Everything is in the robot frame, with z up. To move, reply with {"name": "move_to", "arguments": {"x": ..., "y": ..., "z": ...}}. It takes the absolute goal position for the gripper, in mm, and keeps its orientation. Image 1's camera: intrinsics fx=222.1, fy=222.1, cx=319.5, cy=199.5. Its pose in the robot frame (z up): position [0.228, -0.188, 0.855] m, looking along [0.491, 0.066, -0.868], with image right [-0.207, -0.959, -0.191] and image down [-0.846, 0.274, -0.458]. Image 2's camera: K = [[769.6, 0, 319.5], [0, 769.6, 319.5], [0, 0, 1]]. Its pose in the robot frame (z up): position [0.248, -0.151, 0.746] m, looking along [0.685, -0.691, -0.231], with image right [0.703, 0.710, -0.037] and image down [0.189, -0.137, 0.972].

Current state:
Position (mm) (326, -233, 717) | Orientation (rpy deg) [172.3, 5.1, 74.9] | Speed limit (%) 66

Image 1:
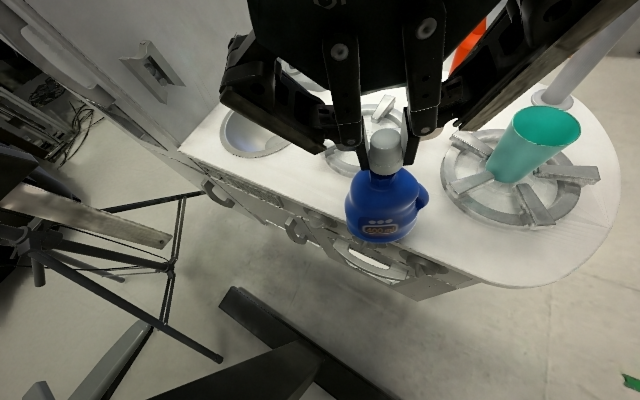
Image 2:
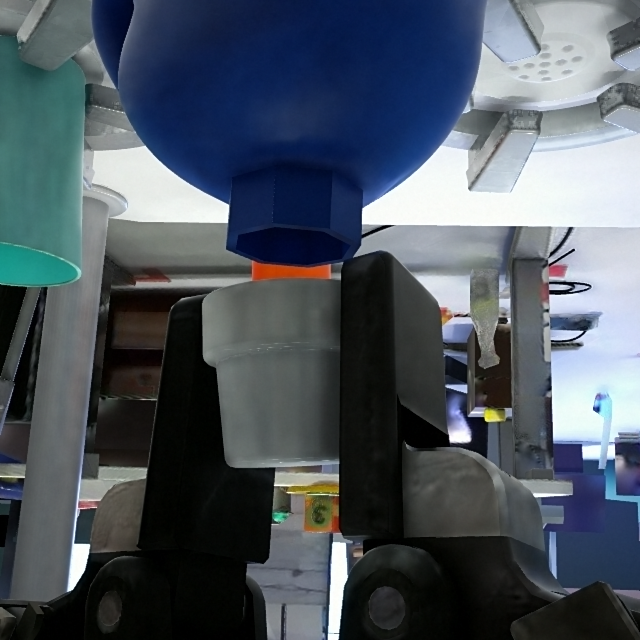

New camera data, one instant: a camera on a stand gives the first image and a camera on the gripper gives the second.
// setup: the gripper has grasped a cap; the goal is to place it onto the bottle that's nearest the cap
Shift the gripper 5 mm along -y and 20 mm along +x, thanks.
{"name": "move_to", "arguments": {"x": 346, "y": -238, "z": 717}}
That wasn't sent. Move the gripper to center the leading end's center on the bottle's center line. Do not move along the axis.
{"name": "move_to", "arguments": {"x": 324, "y": -230, "z": 717}}
